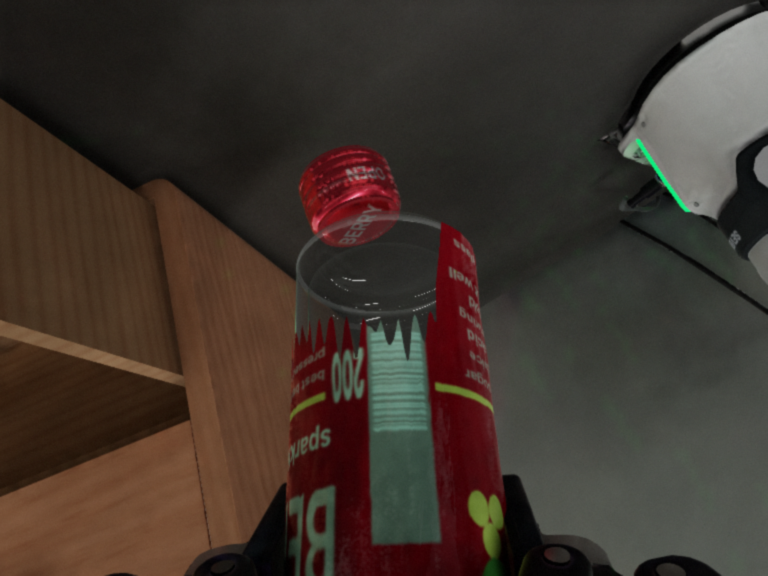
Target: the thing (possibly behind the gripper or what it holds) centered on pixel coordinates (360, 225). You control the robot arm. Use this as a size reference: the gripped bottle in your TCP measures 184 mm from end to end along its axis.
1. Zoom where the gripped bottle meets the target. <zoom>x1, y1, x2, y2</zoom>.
<zoom>230, 146, 660, 576</zoom>
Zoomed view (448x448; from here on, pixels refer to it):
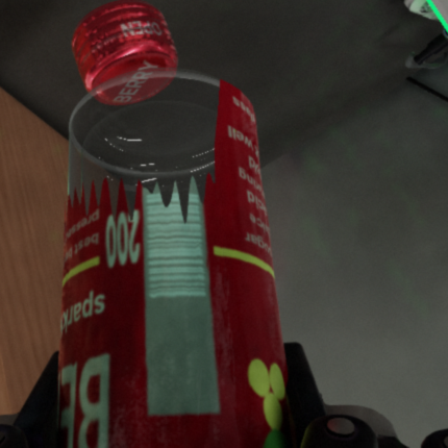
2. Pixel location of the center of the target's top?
(135, 83)
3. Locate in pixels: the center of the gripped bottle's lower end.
(161, 118)
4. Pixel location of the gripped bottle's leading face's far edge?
(172, 160)
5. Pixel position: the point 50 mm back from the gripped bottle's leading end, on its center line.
(167, 281)
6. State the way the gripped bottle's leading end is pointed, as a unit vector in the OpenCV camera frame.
[-0.03, -0.85, 0.53]
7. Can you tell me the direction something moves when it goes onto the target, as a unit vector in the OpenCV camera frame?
[-0.30, -0.86, 0.40]
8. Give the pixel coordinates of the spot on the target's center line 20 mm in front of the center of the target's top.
(156, 144)
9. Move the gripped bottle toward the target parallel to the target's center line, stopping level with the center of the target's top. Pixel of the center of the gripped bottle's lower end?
(154, 100)
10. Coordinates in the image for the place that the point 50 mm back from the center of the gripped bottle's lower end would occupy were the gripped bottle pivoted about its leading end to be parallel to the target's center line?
(218, 279)
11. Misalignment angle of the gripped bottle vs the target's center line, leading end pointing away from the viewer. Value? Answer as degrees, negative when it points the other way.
10
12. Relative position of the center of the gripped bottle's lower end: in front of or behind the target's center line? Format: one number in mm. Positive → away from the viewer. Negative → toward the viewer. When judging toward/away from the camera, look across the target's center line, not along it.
13.1
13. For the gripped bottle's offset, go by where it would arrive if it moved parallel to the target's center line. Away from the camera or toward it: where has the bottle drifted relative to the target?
Away from it
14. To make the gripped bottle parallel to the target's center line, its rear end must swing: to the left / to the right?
Right
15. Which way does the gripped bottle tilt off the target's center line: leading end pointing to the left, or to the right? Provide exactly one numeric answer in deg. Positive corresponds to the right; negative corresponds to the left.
14
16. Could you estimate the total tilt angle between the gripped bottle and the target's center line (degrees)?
17°
